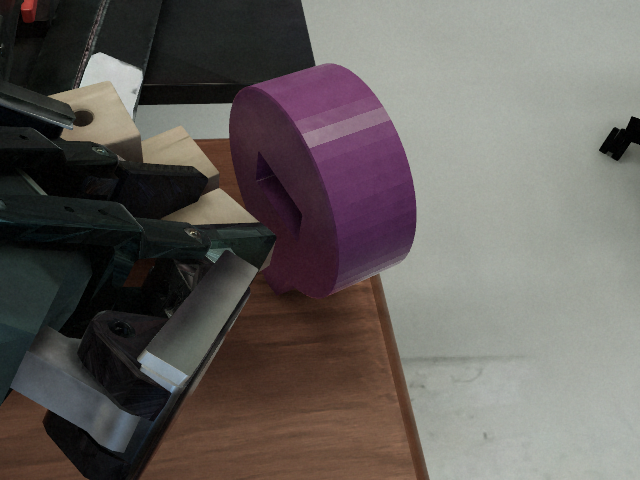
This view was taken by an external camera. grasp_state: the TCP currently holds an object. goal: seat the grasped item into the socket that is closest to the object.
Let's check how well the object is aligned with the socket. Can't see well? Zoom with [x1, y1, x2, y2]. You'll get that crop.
[150, 130, 360, 340]
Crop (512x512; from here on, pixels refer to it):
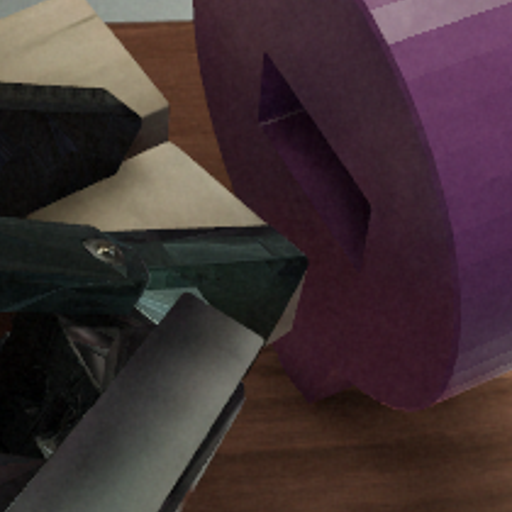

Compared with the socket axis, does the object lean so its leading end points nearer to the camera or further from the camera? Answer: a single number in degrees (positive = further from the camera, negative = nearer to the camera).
17

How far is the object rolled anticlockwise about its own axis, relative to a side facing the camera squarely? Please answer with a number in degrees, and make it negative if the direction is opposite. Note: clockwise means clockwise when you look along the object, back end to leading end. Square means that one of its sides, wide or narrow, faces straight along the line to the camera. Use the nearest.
33

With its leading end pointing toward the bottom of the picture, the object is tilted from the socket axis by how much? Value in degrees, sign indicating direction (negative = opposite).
-6

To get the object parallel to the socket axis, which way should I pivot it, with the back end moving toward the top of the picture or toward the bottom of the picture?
up

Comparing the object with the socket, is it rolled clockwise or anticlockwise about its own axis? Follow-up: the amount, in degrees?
4° anticlockwise

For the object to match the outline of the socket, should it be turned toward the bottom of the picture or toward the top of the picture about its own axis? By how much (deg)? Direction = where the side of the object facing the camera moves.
4° down

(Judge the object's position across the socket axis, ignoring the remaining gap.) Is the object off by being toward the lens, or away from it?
Away from the lens, 5.3 mm.

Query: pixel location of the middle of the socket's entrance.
[311, 161]

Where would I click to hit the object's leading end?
[232, 233]

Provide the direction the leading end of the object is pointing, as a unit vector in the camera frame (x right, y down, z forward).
[0.67, -0.41, 0.62]

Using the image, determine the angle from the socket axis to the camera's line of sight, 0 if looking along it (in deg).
69

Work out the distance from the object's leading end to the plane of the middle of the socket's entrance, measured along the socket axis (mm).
13.4

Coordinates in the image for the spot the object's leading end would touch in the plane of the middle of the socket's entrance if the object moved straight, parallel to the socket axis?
[313, 202]

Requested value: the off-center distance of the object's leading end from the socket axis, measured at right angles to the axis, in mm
7.7
